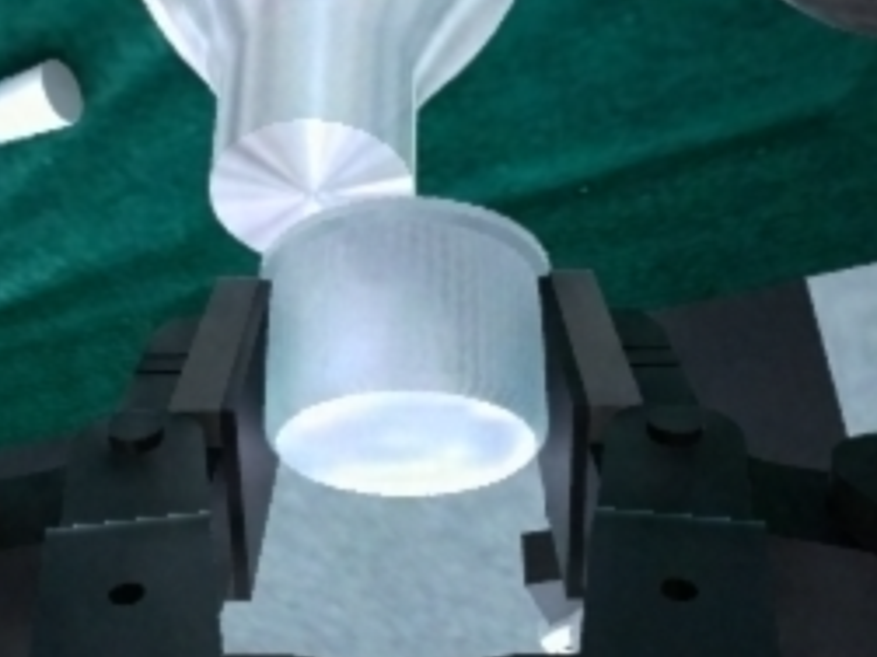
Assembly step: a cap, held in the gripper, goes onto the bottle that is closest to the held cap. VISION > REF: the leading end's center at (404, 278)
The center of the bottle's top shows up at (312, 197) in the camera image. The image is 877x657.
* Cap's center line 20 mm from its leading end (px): (405, 430)
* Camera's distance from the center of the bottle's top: 16.4 cm
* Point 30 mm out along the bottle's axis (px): (301, 391)
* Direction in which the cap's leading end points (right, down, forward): [0.02, -0.86, 0.51]
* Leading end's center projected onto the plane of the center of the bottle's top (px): (403, 196)
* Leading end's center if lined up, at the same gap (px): (307, 278)
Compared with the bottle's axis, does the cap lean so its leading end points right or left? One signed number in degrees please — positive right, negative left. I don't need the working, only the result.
0
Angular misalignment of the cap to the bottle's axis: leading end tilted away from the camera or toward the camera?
Toward
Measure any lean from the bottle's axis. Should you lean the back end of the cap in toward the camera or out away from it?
toward
